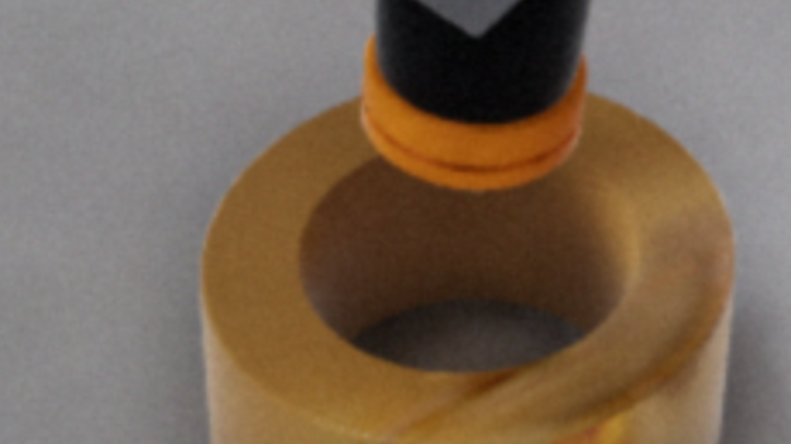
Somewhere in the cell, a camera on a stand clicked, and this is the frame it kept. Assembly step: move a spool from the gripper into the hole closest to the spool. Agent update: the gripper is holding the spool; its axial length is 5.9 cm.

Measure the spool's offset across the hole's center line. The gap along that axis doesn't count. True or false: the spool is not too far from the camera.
False
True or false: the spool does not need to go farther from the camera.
True
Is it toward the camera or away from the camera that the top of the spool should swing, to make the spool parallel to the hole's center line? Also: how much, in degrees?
toward, 1.2°
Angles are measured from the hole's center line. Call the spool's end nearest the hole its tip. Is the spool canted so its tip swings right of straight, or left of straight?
Left
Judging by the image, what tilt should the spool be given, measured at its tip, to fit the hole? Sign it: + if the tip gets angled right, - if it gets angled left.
4.5°
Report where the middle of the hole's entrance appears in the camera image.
[468, 249]
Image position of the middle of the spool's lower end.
[470, 118]
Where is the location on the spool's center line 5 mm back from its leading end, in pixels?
[475, 71]
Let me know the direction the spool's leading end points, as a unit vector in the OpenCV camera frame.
[-0.10, 0.71, 0.70]
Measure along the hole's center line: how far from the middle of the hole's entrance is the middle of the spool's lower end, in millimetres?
14.1 mm
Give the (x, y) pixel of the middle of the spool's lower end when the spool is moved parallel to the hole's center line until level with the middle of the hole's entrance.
[471, 243]
